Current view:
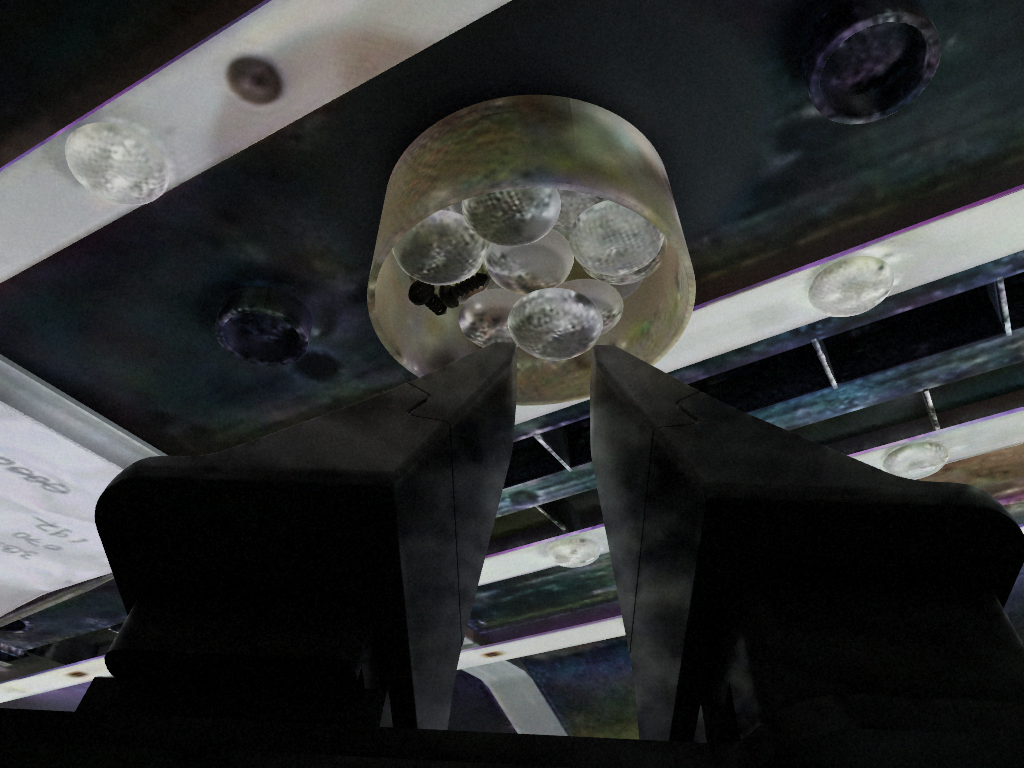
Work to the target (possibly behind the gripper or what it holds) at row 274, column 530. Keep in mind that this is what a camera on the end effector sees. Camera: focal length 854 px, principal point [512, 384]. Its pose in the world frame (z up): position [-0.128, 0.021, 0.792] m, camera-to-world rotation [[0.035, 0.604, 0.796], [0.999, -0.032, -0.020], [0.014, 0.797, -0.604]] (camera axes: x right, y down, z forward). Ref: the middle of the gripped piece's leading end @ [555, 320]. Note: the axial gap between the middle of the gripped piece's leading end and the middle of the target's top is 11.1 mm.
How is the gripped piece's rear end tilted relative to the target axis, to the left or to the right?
left
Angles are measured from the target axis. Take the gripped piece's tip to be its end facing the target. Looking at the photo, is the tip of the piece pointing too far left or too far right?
It's pointing too far right.
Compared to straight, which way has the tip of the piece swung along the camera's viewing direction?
Away from the camera
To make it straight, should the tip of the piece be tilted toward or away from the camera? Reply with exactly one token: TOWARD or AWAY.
TOWARD
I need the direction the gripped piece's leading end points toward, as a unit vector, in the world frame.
[0.03, 0.07, -1.00]
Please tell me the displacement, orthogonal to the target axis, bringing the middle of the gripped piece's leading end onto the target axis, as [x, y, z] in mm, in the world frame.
[0.3, -3.9, 0.0]
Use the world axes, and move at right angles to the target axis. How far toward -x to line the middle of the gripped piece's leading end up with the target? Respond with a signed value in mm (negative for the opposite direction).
0
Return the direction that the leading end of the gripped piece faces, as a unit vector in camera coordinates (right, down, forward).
[0.06, -0.78, 0.63]
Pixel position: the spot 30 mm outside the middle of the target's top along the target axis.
[535, 415]
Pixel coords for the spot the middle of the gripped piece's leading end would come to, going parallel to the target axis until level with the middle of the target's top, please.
[552, 272]
